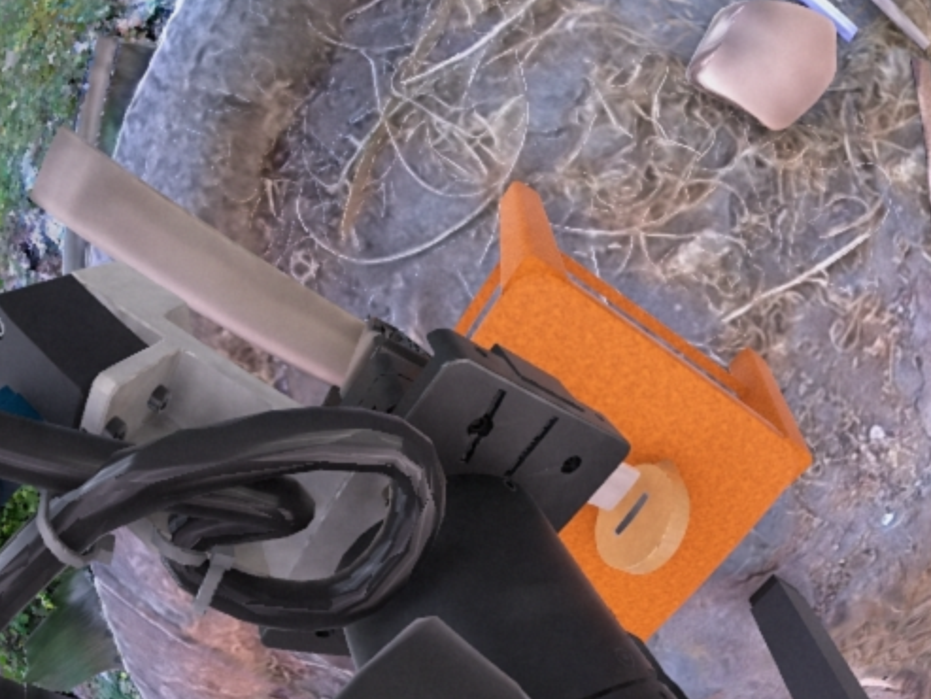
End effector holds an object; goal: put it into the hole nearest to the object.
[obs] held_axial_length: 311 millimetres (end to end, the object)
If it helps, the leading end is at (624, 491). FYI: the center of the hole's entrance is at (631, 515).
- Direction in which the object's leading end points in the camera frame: [0.66, 0.45, 0.60]
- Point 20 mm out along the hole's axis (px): (605, 504)
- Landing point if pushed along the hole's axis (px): (643, 499)
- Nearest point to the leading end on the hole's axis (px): (611, 506)

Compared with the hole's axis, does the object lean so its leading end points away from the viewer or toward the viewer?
Away

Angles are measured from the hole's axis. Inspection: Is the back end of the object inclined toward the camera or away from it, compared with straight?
The back end is inclined 9° toward the camera.

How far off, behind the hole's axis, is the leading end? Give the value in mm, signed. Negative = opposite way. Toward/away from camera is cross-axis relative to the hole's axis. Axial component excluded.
-5

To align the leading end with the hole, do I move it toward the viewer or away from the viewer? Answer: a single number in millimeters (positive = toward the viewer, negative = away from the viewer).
-5

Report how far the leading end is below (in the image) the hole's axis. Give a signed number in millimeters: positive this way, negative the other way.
-11

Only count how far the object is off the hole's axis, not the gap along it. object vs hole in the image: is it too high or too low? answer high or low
high
